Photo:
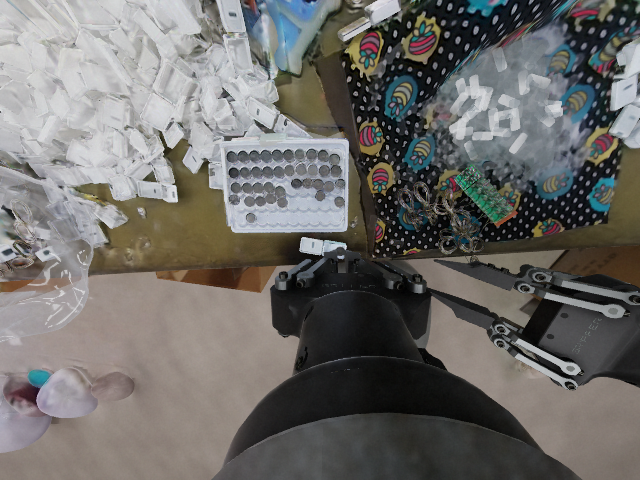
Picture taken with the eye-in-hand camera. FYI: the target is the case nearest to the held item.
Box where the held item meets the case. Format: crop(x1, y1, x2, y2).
crop(290, 210, 390, 310)
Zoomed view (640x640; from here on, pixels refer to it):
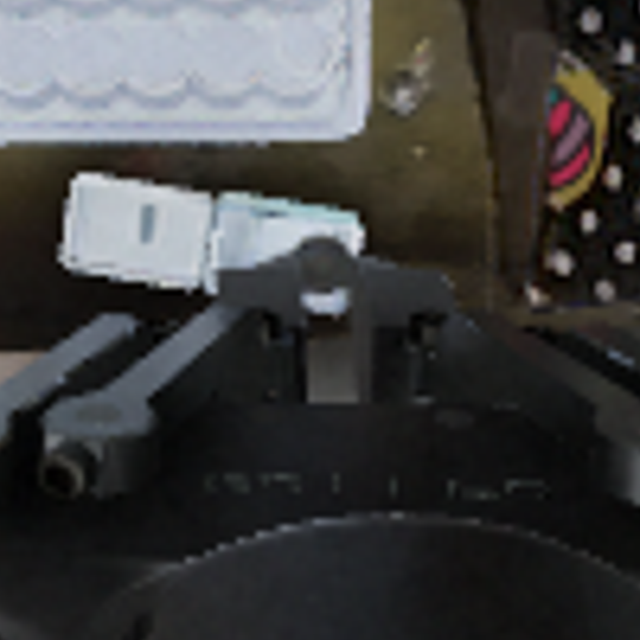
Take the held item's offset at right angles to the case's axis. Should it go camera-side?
No.
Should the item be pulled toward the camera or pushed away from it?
pushed
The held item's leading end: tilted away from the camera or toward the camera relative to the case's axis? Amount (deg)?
Unclear from this view: somewhere between 60 deg toward and 18 deg away. A closer look or another angle would help.
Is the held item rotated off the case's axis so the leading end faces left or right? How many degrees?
Can't tell exactly from this view: probably between 18 deg left and 59 deg right. A closer look or another angle would help.
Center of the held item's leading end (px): [320, 260]
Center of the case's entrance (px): [282, 259]
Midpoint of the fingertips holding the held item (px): [319, 266]
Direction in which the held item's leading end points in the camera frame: [0.05, -0.39, 0.92]
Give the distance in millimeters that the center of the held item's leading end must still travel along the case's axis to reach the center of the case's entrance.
Unclear from this far: probably 0 to 17 mm. A closer look would settle it.
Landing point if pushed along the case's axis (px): [316, 240]
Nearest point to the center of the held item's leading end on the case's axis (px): [284, 280]
